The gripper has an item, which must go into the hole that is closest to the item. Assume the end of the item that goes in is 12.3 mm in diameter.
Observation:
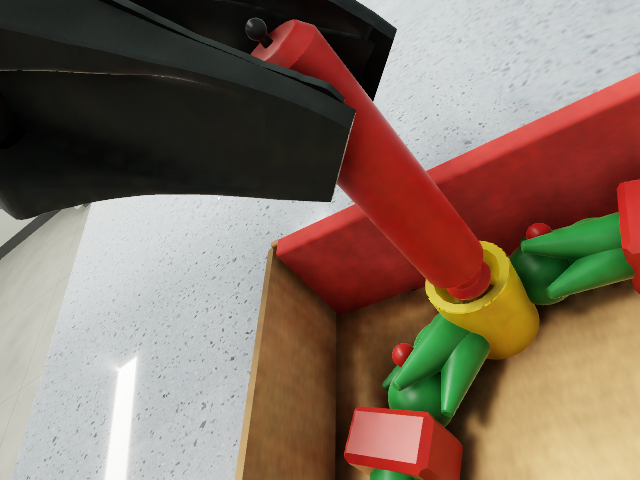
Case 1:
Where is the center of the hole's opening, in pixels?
(465, 275)

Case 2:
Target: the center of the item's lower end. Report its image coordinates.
(470, 282)

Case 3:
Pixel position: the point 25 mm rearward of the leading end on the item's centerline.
(423, 226)

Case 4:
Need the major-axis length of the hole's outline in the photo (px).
68

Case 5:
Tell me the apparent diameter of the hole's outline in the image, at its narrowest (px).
52

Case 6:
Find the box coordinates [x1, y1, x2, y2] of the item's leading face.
[449, 262, 493, 302]

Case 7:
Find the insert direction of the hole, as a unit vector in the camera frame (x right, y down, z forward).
[0.55, 0.60, 0.58]

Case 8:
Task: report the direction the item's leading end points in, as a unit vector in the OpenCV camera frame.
[0.62, 0.57, 0.55]

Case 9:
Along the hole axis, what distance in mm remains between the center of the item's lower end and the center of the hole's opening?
2.4 mm

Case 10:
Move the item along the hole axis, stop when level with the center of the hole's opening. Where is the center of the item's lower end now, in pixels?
(474, 286)

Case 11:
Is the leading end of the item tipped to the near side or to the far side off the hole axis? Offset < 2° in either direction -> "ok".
ok

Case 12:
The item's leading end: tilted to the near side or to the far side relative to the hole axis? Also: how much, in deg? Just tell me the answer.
1.4° to the near side

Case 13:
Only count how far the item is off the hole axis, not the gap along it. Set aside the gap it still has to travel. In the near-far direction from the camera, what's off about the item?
It's too near the camera.

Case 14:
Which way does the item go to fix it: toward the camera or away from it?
Away from the camera, 5.0 mm.

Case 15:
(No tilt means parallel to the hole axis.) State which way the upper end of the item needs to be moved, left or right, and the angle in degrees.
Right, 4.3 degrees

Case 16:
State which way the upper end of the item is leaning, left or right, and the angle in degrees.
Left, 4.3 degrees

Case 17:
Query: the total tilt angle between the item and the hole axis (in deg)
4.5
